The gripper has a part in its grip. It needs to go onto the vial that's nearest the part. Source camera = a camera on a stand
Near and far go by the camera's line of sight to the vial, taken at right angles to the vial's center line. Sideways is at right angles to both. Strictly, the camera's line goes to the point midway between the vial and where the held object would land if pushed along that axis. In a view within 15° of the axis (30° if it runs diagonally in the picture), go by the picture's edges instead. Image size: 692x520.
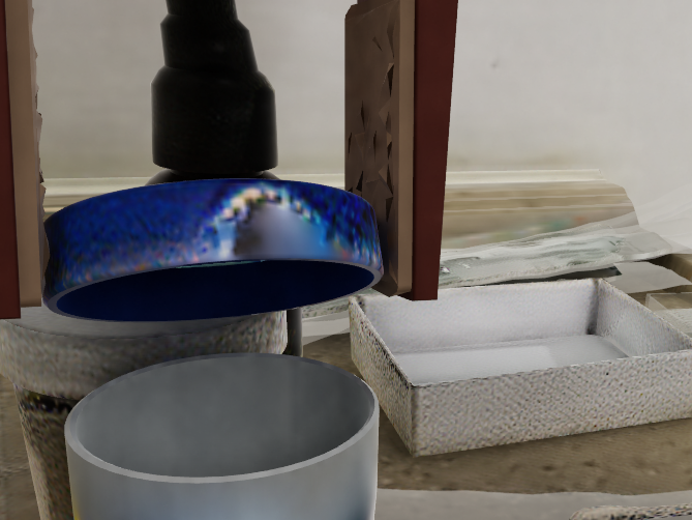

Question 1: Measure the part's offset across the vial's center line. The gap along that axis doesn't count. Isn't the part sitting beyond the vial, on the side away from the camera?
Yes
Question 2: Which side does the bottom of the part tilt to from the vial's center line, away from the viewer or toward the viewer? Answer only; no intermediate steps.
Toward
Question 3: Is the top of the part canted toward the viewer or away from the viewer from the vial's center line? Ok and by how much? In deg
Away, 29°
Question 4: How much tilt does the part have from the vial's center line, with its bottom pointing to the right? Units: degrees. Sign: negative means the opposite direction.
4
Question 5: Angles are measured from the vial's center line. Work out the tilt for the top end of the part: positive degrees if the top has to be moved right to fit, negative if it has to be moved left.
+4°
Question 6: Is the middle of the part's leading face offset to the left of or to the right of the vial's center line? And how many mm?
Left, 0.2 mm
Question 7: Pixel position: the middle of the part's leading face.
(225, 293)
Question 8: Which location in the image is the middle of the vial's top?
(230, 406)
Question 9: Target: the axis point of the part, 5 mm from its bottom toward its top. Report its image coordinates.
(221, 256)
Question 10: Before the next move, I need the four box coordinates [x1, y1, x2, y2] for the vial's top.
[65, 351, 379, 480]
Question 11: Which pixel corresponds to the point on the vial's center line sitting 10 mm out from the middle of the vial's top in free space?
(228, 331)
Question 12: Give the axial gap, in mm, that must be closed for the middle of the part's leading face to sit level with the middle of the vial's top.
12.4 mm
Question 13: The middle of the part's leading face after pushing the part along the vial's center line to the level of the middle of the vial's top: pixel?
(228, 382)
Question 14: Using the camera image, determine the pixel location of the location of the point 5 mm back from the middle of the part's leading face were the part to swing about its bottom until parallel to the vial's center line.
(224, 256)
